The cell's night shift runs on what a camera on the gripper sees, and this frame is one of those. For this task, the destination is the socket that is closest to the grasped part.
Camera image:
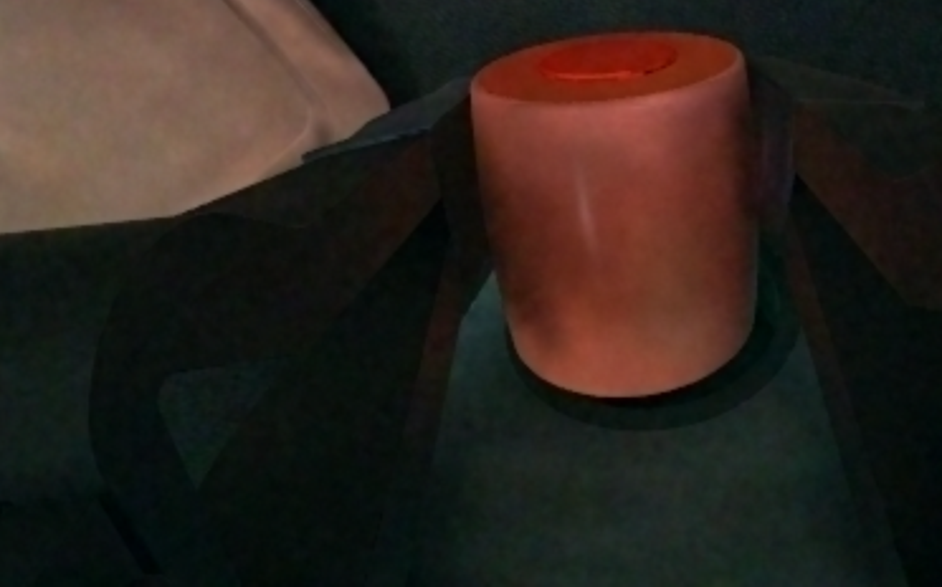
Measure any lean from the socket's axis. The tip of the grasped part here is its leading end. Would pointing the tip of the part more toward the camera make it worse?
Yes

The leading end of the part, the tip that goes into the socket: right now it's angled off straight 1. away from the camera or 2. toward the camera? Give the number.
2

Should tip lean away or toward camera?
away

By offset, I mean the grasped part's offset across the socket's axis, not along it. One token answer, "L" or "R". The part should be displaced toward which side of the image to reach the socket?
R

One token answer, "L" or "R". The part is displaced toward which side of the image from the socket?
L

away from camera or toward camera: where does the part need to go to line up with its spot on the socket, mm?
away from camera, 8.7 mm

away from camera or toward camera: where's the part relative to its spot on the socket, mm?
toward camera, 8.7 mm

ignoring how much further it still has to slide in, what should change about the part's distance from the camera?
make it farther
